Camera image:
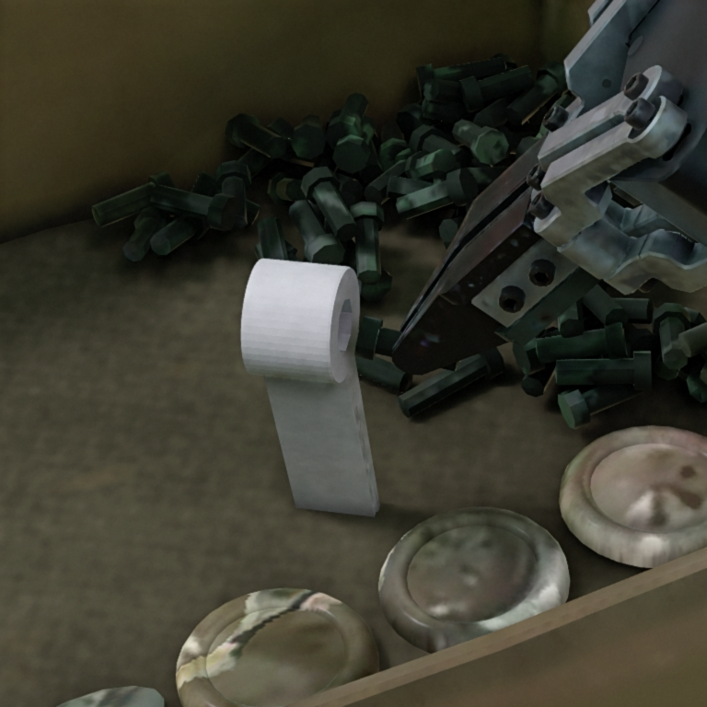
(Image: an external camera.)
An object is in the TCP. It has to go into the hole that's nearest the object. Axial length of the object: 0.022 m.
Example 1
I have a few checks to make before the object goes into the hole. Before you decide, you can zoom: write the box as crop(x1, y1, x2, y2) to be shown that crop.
crop(310, 290, 430, 410)
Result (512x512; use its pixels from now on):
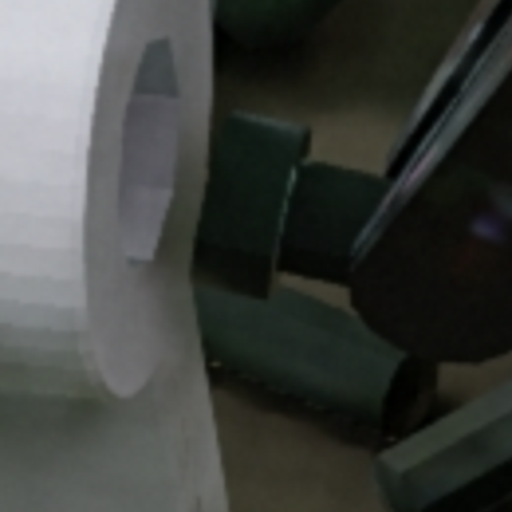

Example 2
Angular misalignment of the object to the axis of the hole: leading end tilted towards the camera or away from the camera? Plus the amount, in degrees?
Towards, 8°

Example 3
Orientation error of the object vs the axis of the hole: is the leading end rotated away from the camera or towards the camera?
Towards

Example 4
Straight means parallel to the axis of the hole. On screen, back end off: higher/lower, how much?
Lower, 7°
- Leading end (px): (212, 197)
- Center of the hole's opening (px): (148, 151)
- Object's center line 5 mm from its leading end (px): (309, 219)
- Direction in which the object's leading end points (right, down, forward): [-0.97, -0.22, 0.10]
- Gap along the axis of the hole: 3.0 mm
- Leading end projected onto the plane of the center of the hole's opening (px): (153, 191)
